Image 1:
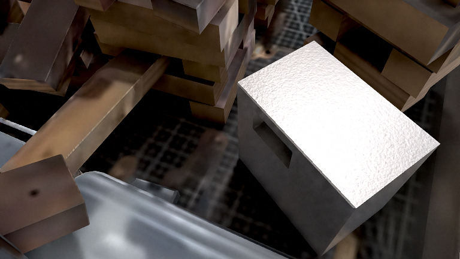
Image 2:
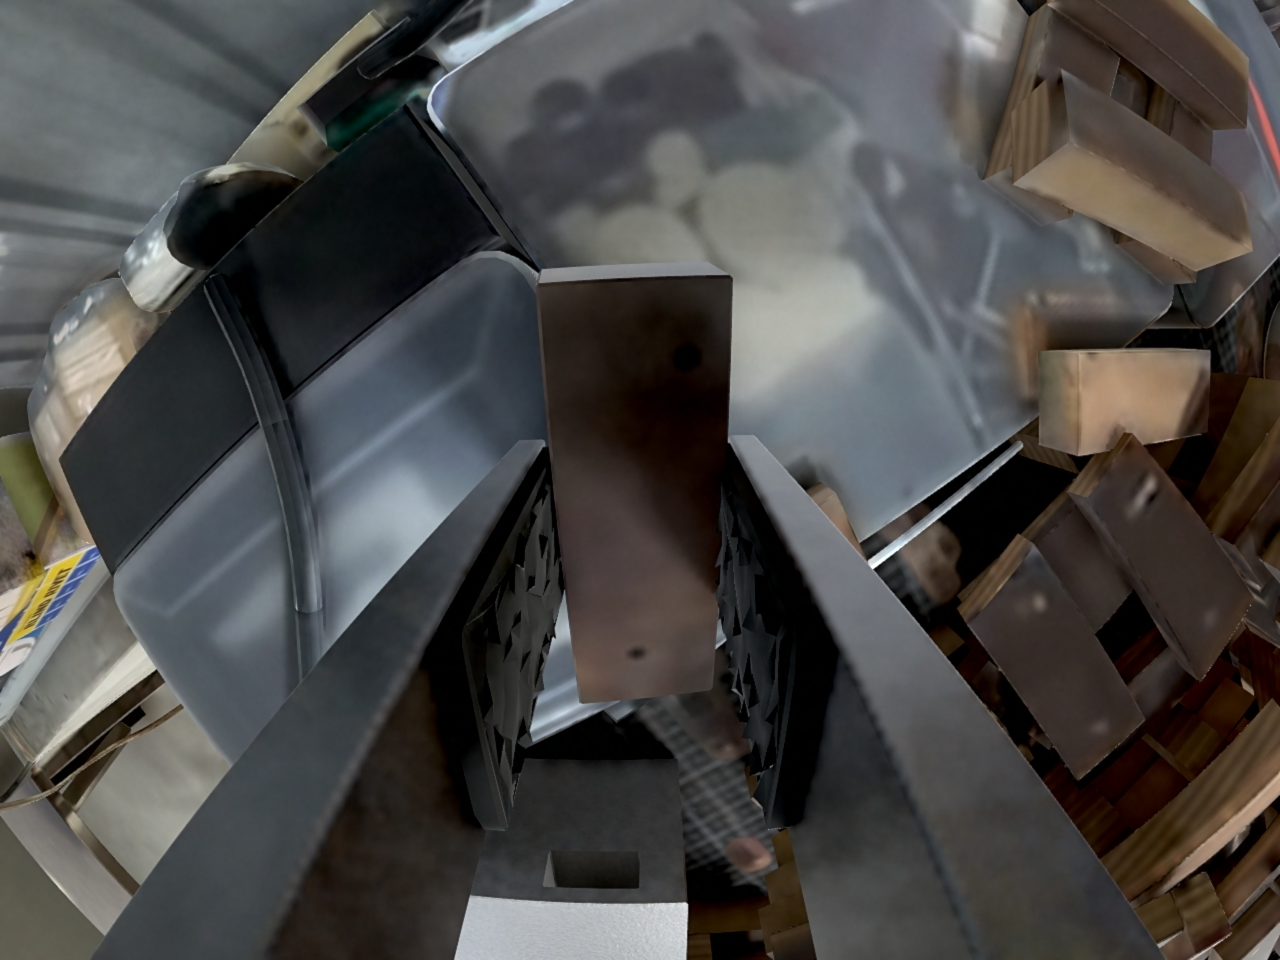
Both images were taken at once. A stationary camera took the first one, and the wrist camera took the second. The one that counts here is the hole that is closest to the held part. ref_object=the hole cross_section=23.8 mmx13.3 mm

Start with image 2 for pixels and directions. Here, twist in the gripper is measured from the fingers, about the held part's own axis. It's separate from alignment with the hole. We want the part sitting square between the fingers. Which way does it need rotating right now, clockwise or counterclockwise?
It needs rotating clockwise, by 7°.
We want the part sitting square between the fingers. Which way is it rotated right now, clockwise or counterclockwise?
Right now it's rotated counterclockwise, by 7°.
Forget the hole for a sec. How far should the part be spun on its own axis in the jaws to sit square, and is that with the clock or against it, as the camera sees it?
7 degrees with the clock
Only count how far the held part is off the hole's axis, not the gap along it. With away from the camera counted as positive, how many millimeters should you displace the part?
17 mm
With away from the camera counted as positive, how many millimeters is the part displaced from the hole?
-17 mm
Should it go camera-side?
No.
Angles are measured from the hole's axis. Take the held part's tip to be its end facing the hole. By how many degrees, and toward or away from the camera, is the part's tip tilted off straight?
16 degrees, away from the camera.
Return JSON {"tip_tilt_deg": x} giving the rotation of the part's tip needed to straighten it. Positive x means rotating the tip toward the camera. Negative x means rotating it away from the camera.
{"tip_tilt_deg": 16}
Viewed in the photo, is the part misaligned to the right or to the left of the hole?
Right
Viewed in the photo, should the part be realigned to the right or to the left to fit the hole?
Left
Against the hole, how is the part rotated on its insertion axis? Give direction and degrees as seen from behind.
Anticlockwise 7°
